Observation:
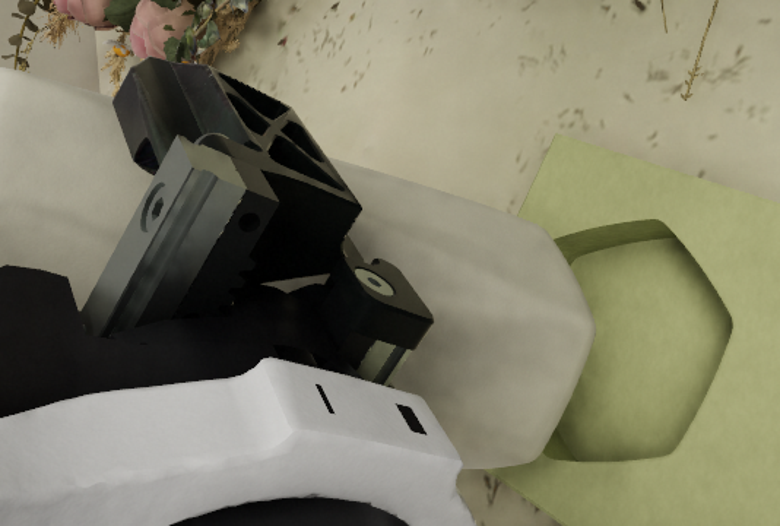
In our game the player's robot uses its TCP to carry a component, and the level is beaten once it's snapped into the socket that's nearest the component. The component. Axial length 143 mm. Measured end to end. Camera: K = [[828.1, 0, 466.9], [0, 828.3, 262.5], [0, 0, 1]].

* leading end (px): (492, 348)
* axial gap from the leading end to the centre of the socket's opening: 19.8 mm
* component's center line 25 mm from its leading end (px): (429, 327)
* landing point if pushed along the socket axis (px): (528, 359)
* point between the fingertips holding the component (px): (102, 191)
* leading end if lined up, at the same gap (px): (569, 325)
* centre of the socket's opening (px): (603, 339)

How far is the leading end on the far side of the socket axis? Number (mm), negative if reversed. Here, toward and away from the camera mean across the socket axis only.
22.1

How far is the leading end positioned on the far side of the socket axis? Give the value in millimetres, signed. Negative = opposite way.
22.1

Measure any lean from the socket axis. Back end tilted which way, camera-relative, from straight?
Away from the camera.

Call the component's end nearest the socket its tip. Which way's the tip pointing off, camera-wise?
Toward the camera.

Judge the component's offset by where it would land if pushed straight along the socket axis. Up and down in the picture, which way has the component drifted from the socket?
Down

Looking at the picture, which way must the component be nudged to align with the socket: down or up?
Up
